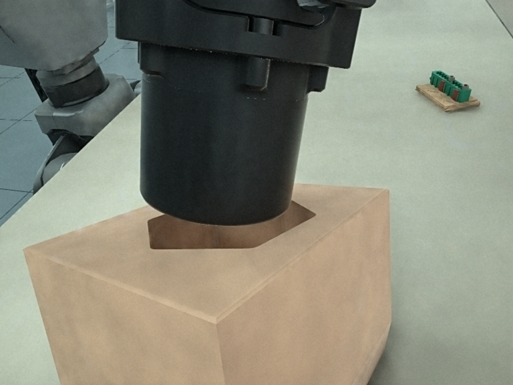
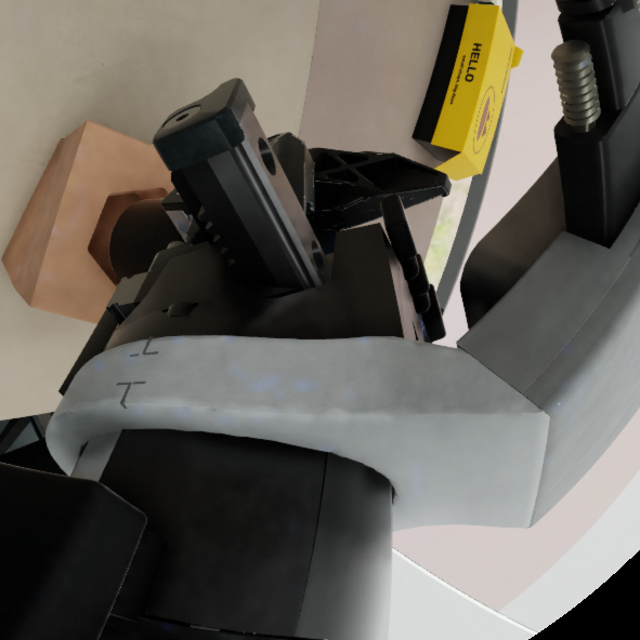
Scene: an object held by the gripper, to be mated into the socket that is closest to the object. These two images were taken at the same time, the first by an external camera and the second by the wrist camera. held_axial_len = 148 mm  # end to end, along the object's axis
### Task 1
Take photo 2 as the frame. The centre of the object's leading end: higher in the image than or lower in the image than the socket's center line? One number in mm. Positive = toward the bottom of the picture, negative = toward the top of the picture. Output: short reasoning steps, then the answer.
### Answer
Leading end at [149, 248], socket at [144, 240]
Gap along the axis ≈ 8.8 mm
Pushed straight in, it lands at [142, 247]
Its miss has a component of 6.6 px toward the bottom of the picture
Scale that way ≈ 1.91 px/mm
Offset = 6.6 / 1.91 = 3.5 mm
Answer: +3.5
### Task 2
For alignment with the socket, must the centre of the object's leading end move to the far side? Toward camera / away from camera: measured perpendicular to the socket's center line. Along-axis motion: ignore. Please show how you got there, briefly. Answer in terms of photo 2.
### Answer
Photo 2: leading end at [149, 248], socket at [144, 240]
Photo 1: leading end at [216, 195], socket at [227, 217]
Let g be the gap along the axis, d the offset away from photo 2's camera, and s the offset downward in photo 2
s ≈ 3.5 mm
In photo 2 it looks 2.5 mm out along the axis: 0.39 g + 0.92 d - 0.02 s = 2.5
In photo 1 it looks 7.6 mm out along the axis: 0.95 g - 0.16 d - 0.26 s = 7.6
Solving: g = 8.8 mm, d = -0.9 mm
Answer: yes
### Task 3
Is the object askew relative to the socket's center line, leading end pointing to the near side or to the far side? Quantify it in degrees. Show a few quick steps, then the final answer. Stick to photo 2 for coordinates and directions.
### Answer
If it were straight, the object would be seen about 23° from end-on
It's seen about 38° from end-on
Its tail end leans 38 - 23 = 15° to the far side, so its leading end points to the near side
Answer: 15° to the near side
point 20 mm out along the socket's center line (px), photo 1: [220, 160]
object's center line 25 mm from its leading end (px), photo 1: [223, 121]
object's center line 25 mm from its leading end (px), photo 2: [182, 250]
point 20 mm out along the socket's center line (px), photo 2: [160, 241]
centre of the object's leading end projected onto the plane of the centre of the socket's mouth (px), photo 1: [220, 220]
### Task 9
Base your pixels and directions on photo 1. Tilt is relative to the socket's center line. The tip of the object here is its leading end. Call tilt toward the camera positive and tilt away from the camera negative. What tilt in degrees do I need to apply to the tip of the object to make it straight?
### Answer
+8°
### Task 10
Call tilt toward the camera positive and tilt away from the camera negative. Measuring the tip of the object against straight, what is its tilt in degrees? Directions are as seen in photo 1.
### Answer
-8°
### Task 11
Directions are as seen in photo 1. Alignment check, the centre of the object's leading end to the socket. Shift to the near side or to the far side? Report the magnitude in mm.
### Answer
2.4 mm to the far side
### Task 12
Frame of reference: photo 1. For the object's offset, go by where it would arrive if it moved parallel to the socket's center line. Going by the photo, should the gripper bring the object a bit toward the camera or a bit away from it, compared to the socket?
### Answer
A bit away from the camera, 2.4 mm.
